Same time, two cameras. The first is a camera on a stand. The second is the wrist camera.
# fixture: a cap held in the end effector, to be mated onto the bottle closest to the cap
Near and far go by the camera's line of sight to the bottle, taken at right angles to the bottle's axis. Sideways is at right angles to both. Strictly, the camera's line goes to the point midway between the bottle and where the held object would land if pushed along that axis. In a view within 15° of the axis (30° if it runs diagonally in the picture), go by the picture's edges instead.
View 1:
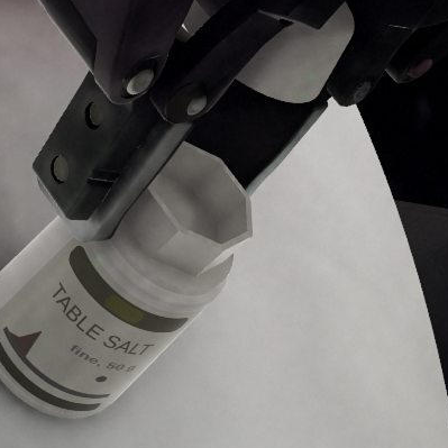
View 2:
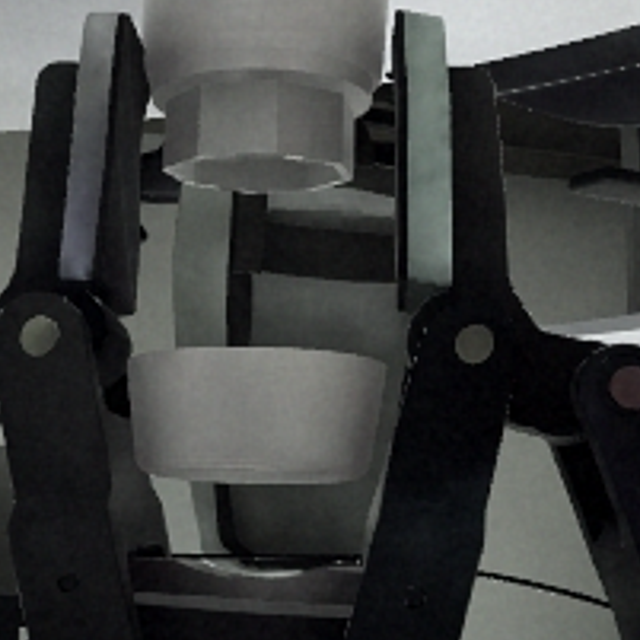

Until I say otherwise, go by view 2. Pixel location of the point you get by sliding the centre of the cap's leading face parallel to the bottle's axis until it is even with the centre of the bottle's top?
(261, 149)
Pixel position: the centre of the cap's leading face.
(256, 368)
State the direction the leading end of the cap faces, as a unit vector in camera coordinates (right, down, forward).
[0.03, -0.93, 0.37]
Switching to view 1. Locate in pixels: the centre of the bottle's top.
(200, 192)
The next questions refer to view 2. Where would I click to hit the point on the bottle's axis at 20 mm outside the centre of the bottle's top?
(255, 311)
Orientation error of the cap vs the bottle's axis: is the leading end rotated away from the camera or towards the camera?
away
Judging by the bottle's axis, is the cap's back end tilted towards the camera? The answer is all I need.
yes
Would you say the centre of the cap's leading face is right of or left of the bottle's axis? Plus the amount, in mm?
0 mm
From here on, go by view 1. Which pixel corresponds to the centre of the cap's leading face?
(250, 40)
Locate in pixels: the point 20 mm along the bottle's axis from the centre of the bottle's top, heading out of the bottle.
(260, 133)
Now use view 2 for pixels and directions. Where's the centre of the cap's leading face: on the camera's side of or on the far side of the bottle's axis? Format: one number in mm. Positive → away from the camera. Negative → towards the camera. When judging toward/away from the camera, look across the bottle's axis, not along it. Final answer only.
-16
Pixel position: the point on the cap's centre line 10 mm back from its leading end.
(254, 446)
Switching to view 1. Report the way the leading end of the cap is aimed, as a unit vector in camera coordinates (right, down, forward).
[-0.46, 0.62, 0.64]
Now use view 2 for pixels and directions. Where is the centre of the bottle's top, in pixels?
(259, 174)
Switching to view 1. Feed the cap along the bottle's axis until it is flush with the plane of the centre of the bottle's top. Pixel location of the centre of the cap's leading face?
(169, 132)
